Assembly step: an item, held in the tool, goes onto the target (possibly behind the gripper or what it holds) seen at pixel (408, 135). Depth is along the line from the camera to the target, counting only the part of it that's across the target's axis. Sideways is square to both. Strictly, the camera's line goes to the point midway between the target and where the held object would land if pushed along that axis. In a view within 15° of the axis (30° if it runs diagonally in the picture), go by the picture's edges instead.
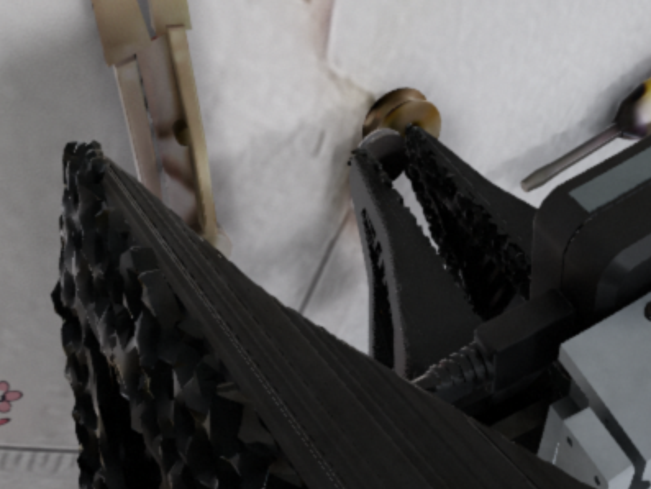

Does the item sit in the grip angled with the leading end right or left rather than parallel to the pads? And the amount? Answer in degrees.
Hard to tell from this view: somewhere between 25.0° left and 4.0° right. I'd look again from closer, or from another side.
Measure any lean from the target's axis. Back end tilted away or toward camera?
toward
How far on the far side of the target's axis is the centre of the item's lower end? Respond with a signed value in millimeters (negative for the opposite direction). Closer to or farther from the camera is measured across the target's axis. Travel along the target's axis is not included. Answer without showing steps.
-5.7
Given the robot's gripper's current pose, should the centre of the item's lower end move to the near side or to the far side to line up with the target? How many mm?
Far side, 5.7 mm
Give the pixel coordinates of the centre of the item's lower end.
[378, 154]
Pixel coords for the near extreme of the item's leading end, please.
[363, 138]
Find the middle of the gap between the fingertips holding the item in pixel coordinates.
[381, 147]
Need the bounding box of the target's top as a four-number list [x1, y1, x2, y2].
[373, 100, 441, 170]
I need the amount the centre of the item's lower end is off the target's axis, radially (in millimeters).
11.7 mm
